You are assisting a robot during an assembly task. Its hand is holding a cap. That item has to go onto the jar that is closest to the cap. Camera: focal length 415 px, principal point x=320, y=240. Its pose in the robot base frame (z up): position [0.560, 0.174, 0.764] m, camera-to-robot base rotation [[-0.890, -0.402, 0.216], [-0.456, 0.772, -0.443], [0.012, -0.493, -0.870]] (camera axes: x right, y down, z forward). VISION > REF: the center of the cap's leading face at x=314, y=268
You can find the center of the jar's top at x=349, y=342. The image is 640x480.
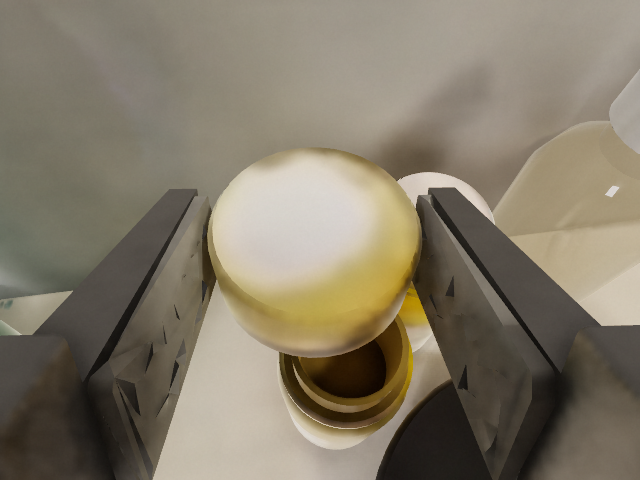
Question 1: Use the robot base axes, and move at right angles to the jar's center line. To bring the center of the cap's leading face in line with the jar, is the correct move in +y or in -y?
+y
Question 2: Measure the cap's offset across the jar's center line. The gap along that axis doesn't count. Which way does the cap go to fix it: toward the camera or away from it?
Toward the camera, 4.4 mm.
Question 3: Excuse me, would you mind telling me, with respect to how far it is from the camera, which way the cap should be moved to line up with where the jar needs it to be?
Nearer the camera
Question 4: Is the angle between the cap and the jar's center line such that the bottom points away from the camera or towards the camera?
towards
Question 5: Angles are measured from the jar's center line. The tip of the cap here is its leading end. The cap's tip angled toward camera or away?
toward
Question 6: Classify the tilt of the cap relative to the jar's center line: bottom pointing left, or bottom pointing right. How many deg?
0°
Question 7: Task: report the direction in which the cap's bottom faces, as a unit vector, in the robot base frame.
[-0.01, 0.06, -1.00]
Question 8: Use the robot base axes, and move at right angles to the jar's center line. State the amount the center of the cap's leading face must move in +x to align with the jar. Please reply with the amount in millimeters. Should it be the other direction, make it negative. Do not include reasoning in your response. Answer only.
-9.4
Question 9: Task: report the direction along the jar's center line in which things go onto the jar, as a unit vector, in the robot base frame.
[0.00, 0.00, -1.00]
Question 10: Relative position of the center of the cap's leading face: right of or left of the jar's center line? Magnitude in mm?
8.4 mm left
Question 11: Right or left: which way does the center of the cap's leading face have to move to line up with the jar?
right
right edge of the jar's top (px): x=409, y=350
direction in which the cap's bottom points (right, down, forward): [-0.03, 0.55, 0.84]
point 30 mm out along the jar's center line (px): x=363, y=289
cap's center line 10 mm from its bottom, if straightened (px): x=314, y=240
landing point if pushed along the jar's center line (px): x=314, y=318
